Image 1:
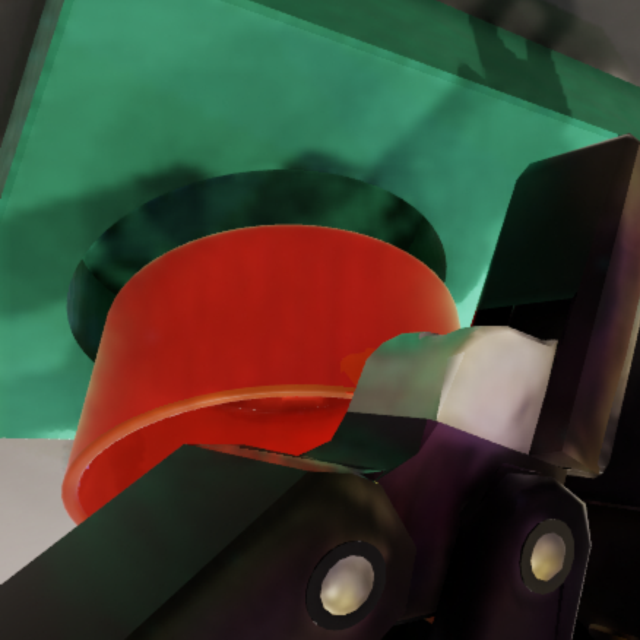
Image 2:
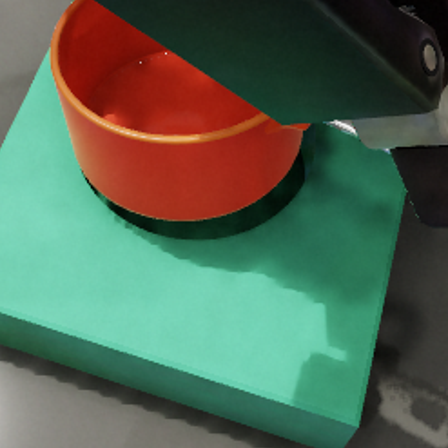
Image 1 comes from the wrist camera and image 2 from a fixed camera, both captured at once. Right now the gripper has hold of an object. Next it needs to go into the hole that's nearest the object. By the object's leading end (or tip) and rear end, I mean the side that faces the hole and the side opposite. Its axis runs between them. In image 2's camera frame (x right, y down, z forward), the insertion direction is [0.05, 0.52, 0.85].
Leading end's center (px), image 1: [293, 325]
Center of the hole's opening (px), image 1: [274, 301]
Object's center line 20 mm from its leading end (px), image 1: [291, 422]
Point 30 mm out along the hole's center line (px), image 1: [294, 444]
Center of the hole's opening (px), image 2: [193, 131]
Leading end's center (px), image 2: [184, 132]
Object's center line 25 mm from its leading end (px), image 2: [181, 63]
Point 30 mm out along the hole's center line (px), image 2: [198, 60]
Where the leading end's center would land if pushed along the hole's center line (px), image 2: [183, 141]
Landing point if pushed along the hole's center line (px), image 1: [291, 308]

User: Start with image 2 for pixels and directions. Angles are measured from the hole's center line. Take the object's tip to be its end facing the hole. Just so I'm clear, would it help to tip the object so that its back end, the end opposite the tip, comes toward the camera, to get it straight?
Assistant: Yes

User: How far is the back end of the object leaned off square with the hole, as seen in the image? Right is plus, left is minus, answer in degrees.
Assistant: -4°

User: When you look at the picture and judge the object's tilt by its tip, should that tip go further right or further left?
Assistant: The tip should go further left.

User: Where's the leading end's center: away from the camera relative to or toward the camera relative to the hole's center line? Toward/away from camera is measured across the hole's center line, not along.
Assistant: Toward

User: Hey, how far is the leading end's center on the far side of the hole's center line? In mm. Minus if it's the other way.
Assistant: -3.4
